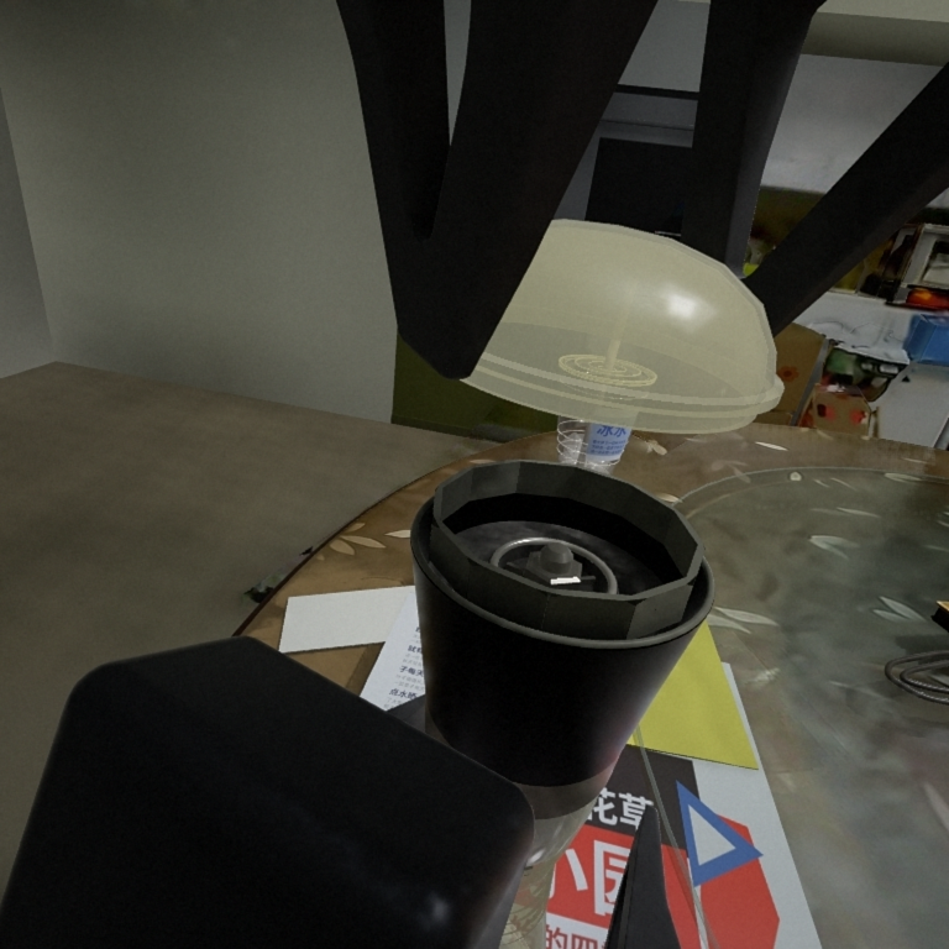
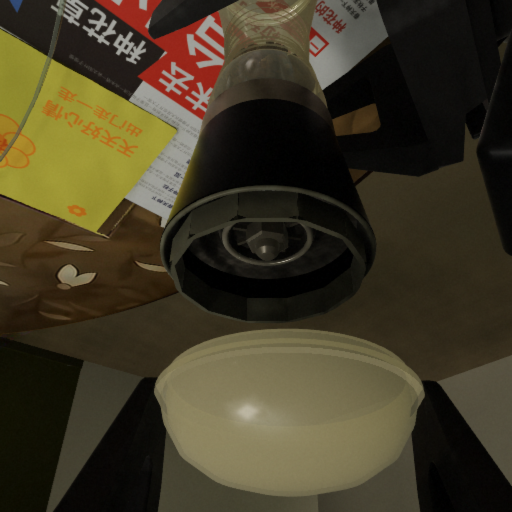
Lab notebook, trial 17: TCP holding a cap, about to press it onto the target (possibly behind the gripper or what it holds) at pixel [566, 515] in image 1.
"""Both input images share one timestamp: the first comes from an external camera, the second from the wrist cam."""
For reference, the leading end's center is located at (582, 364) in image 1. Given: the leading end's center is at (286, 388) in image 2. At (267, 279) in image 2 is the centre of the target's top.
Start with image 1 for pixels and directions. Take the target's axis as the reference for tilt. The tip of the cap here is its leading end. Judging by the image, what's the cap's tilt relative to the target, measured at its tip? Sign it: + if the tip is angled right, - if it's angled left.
-3°
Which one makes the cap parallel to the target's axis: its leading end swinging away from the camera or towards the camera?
Towards
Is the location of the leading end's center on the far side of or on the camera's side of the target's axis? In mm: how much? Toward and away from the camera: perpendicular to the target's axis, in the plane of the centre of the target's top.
3.5 mm to the camera's side
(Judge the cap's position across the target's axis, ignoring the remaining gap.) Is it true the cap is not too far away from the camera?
Yes
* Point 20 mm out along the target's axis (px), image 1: (587, 416)
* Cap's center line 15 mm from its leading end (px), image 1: (607, 268)
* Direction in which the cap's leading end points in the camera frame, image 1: [-0.16, 0.88, 0.45]
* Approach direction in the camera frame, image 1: [-0.12, 0.90, 0.42]
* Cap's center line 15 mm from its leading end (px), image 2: (287, 458)
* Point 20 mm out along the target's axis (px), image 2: (267, 349)
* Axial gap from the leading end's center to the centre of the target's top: 29.6 mm
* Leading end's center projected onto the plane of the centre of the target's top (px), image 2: (283, 277)
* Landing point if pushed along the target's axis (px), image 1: (550, 520)
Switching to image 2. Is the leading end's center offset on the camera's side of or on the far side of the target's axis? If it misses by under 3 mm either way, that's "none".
none
